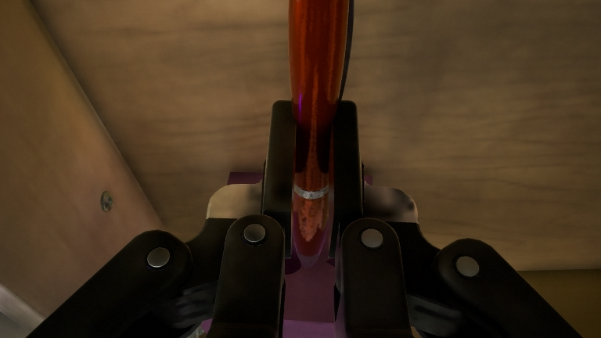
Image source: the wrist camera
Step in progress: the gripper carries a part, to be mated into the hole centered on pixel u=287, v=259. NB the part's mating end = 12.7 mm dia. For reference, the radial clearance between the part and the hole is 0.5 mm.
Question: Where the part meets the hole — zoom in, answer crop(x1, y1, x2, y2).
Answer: crop(270, 180, 400, 310)
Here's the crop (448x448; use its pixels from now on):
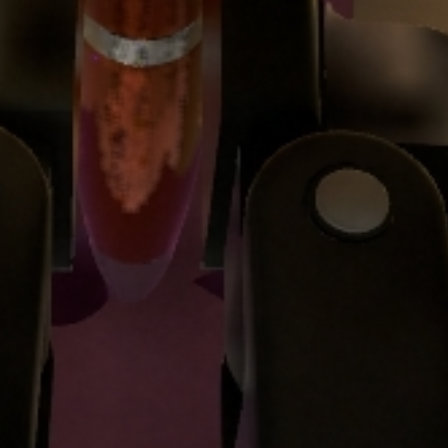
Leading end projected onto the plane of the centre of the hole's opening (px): [134, 309]
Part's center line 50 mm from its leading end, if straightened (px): [81, 28]
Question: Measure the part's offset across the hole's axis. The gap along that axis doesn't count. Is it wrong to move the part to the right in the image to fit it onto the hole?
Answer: Yes
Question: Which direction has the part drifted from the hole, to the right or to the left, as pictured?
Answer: It has drifted to the right.
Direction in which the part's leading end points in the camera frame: [-0.01, 0.62, 0.78]
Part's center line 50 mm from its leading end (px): [143, 32]
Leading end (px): [130, 288]
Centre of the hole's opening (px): [60, 274]
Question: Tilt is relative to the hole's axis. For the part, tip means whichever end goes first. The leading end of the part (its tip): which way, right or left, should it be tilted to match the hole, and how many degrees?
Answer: Right, 6°
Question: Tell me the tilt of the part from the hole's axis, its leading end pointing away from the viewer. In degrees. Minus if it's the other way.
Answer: 2
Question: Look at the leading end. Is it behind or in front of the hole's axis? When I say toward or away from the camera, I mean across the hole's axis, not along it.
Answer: In front
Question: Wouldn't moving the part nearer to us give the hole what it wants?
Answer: No
